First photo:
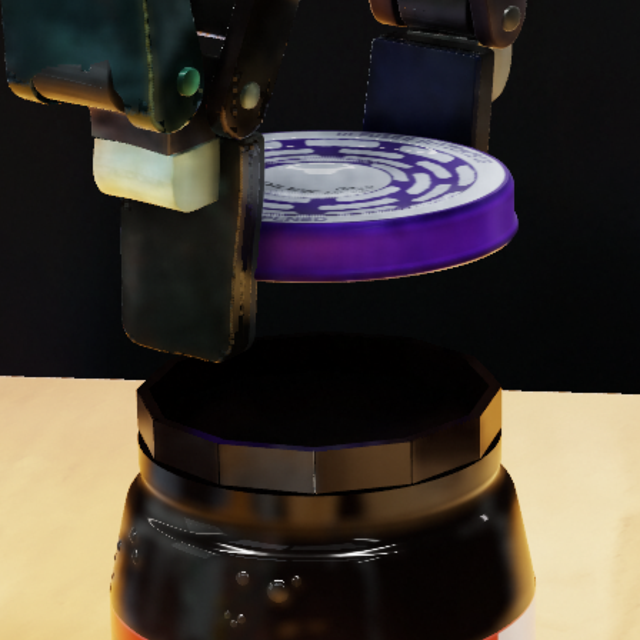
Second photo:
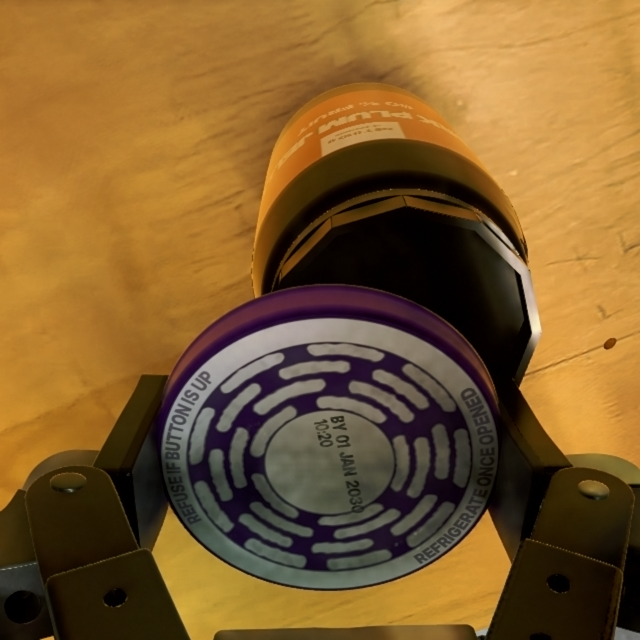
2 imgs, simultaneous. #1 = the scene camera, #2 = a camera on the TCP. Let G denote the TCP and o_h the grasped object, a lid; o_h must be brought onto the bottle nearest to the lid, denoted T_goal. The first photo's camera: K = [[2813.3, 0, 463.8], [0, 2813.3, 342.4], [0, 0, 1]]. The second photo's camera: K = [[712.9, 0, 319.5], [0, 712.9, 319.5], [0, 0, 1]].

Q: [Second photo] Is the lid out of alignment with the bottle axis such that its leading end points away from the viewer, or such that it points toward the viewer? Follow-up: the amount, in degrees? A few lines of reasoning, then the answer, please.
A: Leading end at (329, 437)
10 mm back along its center line: (329, 469)
If it were straight, that would be at (330, 469)
The difference has a component of 0.1 px away from the viewer
At about 4.34 px/mm, that's 0.1 / 4.34 = 0.0 mm
Its back end leans asin(0.0 / 10) = 0° that way
So: 0 deg
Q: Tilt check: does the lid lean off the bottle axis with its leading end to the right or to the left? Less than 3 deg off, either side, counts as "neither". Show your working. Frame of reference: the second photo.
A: Leading end at (329, 437)
10 mm back along its center line: (329, 469)
If it were straight, that would be at (330, 469)
The difference has a component of 0.5 px to the left
At about 5.4 px/mm, that's 0.5 / 5.4 = 0.1 mm
Its back end leans asin(0.1 / 10) = 1° that way, so its leading end points to the right
So: neither
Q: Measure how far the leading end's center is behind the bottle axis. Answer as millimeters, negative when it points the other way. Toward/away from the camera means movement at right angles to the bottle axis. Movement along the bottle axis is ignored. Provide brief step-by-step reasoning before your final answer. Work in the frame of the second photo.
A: The second photo: leading end at (329, 437), bottle at (403, 337)
The first photo: leading end at (320, 227), bottle at (321, 387)
Let g be the gap along the axis, d the offset away from the second photo's camera, and s the offset to the right in the second photo
s ≈ -17.9 mm
In the second photo it looks 15.8 mm out along the axis: 0.48 g + 0.87 d + 0.1 s = 15.8
In the first photo it looks 26.8 mm out along the axis: 0.95 g + 0.14 d - 0.29 s = 26.8
Solving: g = 21.5 mm, d = 8.3 mm
So: +8.3
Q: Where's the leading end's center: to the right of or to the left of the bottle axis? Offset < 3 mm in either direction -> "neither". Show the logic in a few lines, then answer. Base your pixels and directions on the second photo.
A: Leading end at (329, 437), bottle at (403, 337)
Gap along the axis ≈ 21.5 mm
Pushed straight on, it lands at (327, 380)
Its miss has a component of 81.3 px to the left
Scale that way ≈ 4.53 px/mm
Offset = 81.3 / 4.53 = 17.9 mm
So: left
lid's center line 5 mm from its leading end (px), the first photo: (319, 199)
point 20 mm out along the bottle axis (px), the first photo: (318, 270)
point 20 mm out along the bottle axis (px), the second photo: (415, 386)
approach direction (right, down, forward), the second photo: [-0.01, -0.45, 0.89]
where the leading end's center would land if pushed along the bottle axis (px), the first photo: (322, 349)
